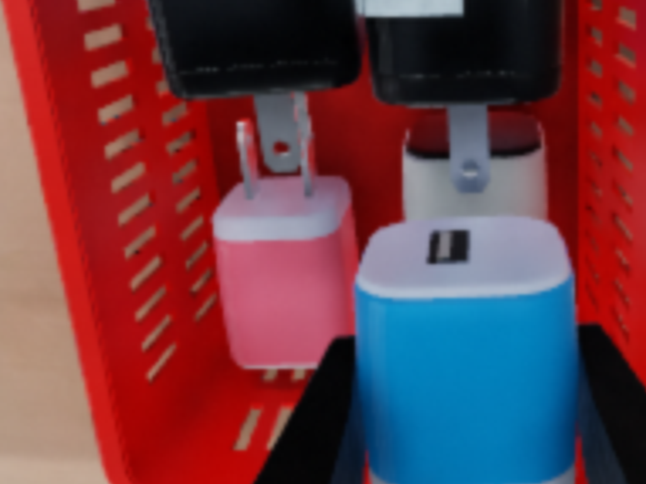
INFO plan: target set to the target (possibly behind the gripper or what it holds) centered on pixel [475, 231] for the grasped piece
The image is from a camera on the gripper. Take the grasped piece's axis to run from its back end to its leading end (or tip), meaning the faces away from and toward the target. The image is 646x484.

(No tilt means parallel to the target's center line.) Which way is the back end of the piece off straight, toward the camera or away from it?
Toward the camera, by 3°.

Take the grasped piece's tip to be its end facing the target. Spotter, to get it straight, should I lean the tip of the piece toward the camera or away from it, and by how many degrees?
Toward the camera, 3°
